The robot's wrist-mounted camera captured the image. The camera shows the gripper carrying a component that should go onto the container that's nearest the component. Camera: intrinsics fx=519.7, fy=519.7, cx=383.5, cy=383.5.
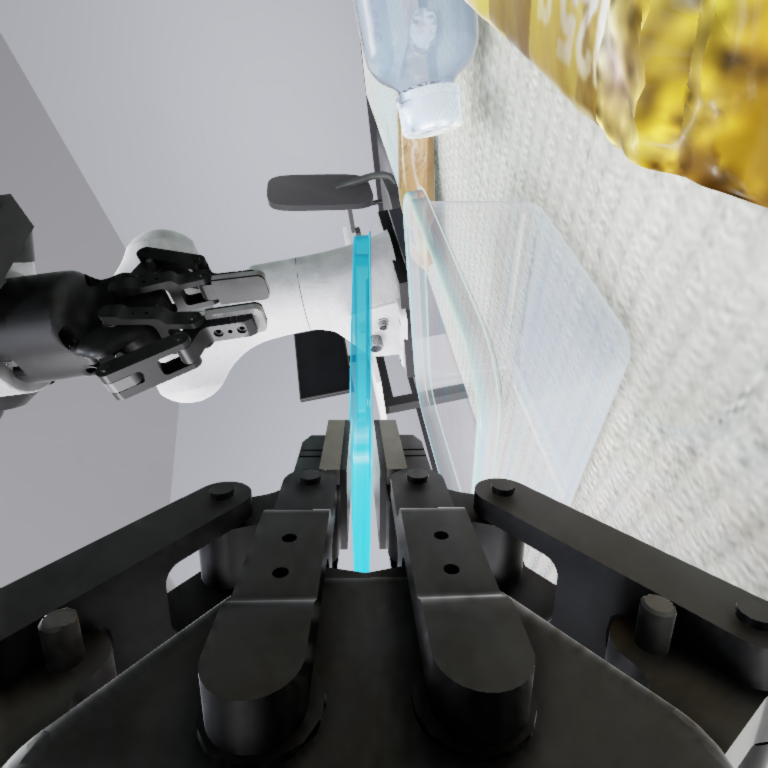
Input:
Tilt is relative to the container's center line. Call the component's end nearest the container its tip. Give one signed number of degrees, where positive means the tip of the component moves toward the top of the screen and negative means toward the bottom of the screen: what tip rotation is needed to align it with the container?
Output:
11.0
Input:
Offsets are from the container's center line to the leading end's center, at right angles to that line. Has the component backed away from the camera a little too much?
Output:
Yes
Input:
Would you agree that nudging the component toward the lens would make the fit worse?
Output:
No
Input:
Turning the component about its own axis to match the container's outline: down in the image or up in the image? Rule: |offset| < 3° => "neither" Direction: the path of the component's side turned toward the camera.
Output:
neither
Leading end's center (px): (369, 421)
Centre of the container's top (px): (435, 389)
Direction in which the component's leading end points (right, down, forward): [1.00, 0.00, 0.04]
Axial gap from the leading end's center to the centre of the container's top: 31 mm
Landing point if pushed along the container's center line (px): (436, 408)
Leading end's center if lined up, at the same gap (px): (366, 402)
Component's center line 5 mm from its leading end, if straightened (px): (358, 423)
